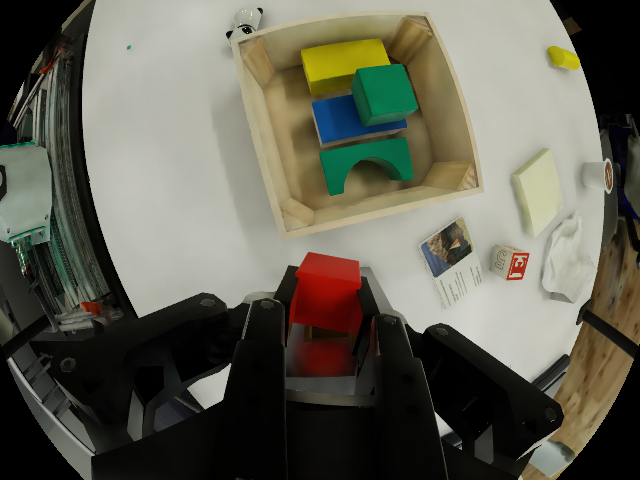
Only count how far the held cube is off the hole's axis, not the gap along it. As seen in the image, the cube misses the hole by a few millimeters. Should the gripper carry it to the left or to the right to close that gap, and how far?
To the right, 8.0 mm

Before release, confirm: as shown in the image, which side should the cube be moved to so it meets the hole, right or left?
Right

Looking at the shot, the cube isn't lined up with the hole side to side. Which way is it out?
Left

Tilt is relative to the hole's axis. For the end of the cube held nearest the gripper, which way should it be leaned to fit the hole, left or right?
left

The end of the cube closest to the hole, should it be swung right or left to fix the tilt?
It should be swung right.

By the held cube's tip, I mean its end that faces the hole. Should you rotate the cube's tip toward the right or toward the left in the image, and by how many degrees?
Toward the right, 10.0°

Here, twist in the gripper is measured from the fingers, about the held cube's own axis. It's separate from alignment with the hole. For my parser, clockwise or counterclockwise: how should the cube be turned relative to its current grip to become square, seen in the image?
counterclockwise

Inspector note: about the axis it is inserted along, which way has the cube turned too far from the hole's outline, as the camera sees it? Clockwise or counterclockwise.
clockwise

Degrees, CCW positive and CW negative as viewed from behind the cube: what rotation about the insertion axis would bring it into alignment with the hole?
7.4°

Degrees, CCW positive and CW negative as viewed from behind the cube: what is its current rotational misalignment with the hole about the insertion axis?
-7.4°
